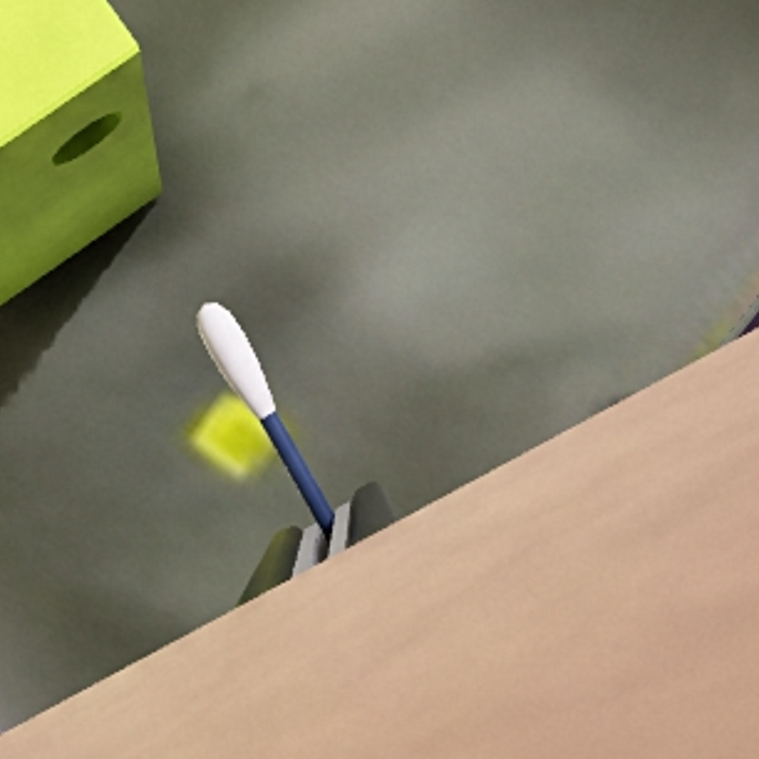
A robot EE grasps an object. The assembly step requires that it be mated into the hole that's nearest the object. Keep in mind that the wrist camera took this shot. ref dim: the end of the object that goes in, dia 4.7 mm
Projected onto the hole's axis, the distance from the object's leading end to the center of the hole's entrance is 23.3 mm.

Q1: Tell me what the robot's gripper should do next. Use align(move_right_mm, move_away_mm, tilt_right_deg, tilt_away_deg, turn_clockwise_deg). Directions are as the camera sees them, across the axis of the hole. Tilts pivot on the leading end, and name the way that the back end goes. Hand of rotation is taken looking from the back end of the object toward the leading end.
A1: align(0.1, -2.5, 6, -6, 0)
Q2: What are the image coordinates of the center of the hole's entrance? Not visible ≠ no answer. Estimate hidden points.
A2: (87, 138)
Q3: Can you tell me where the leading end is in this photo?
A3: (204, 304)
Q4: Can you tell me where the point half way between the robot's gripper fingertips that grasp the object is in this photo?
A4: (375, 600)
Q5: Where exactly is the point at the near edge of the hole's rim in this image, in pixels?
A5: (80, 129)
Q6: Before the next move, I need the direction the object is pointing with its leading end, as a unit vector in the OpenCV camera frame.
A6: [-0.49, -0.87, -0.11]
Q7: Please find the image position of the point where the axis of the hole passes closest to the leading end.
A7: (204, 301)
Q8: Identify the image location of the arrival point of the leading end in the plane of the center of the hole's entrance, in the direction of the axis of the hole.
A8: (89, 143)
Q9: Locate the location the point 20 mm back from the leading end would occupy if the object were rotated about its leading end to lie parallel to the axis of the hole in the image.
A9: (303, 442)
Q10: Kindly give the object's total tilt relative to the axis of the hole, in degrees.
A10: 8
